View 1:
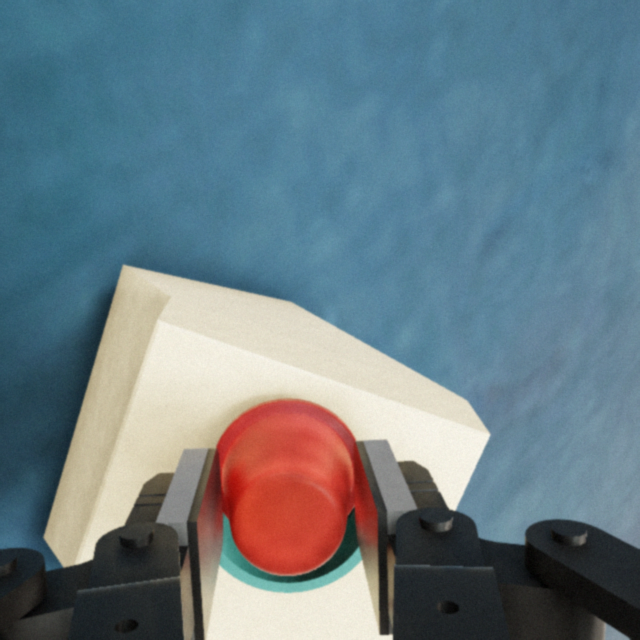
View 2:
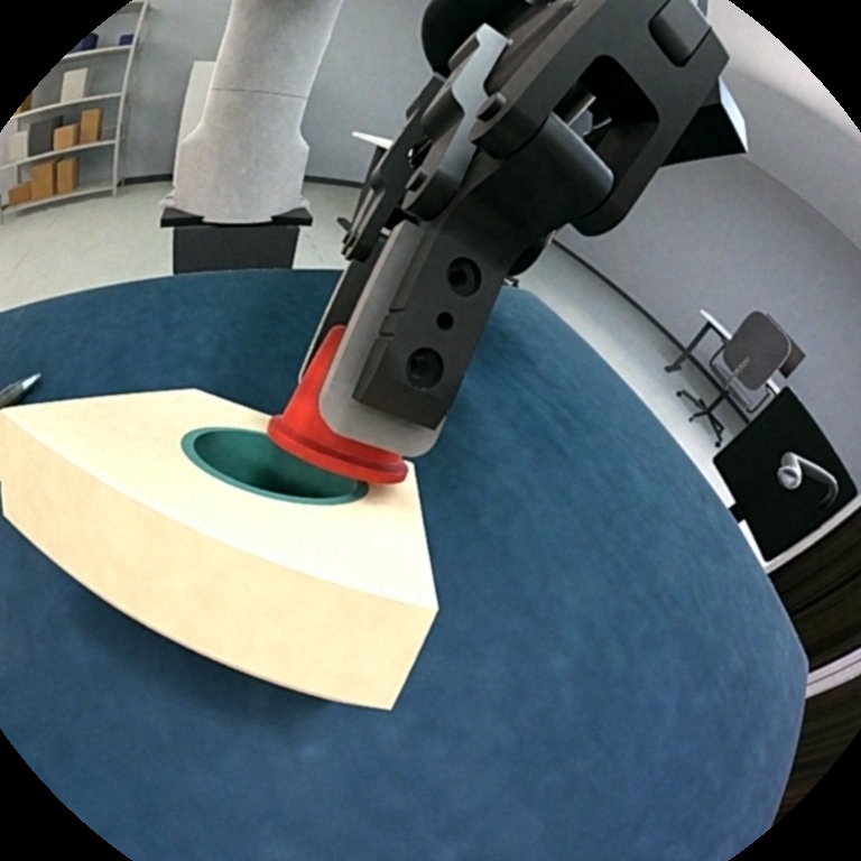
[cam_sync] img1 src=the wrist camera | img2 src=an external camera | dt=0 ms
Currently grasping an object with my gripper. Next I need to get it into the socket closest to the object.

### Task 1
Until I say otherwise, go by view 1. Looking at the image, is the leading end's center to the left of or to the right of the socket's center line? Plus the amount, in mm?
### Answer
0.3 mm left
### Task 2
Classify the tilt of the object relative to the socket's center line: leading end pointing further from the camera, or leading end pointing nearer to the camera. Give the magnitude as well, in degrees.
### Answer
3° further
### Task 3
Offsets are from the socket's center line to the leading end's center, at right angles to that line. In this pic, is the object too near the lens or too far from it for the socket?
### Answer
Too near
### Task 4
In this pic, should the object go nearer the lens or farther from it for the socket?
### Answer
Farther
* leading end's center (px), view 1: (287, 470)
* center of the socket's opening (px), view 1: (290, 512)
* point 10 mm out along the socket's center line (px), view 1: (291, 535)
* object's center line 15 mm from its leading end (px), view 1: (288, 499)
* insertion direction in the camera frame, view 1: [-0.06, -0.25, 0.97]
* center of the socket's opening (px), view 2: (276, 459)
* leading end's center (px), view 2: (336, 452)
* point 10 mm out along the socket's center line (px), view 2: (287, 416)
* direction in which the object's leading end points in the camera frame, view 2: [-0.37, 0.93, 0.07]
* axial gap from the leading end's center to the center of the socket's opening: 4.7 mm
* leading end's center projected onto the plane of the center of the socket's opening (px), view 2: (331, 471)
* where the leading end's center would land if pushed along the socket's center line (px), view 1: (287, 461)
